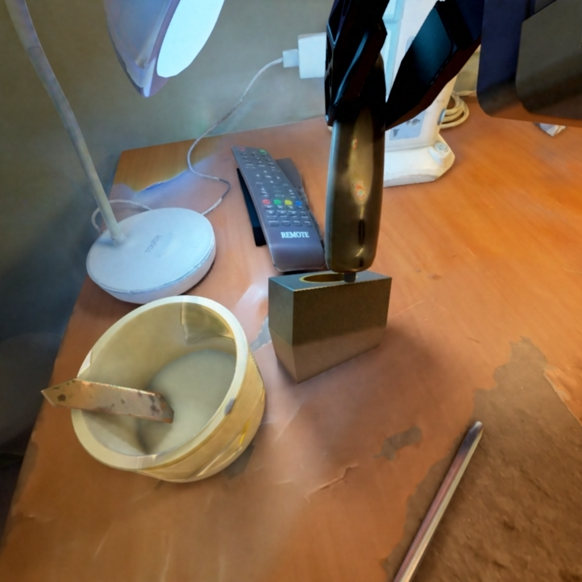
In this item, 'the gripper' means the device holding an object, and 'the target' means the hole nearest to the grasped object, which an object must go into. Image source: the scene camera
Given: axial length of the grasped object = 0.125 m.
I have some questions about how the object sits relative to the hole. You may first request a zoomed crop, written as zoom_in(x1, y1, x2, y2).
zoom_in(190, 10, 540, 360)
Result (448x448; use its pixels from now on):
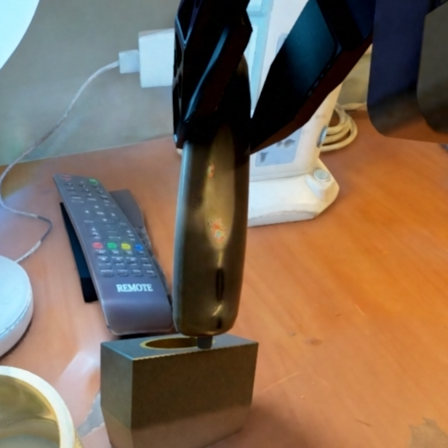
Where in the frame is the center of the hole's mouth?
[178, 342]
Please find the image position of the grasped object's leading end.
[204, 347]
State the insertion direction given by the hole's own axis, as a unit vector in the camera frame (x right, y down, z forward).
[-0.02, 0.96, 0.28]
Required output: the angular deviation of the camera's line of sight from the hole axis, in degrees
76
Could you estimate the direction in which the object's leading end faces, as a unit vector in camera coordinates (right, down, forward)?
[-0.01, 0.95, 0.31]
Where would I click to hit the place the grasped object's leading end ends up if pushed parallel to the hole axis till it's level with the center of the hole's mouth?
[203, 351]
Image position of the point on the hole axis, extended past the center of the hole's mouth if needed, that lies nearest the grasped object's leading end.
[178, 339]
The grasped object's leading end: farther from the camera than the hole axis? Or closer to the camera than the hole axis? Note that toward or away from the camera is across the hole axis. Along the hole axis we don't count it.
closer
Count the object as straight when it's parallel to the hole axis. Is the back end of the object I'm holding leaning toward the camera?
Yes.
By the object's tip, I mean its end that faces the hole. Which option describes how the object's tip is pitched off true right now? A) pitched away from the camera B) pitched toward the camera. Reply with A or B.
A
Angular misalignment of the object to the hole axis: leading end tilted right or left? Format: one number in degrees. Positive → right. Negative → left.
1
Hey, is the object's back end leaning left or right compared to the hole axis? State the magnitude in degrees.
1° left
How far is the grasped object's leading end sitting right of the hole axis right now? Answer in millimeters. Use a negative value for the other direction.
13
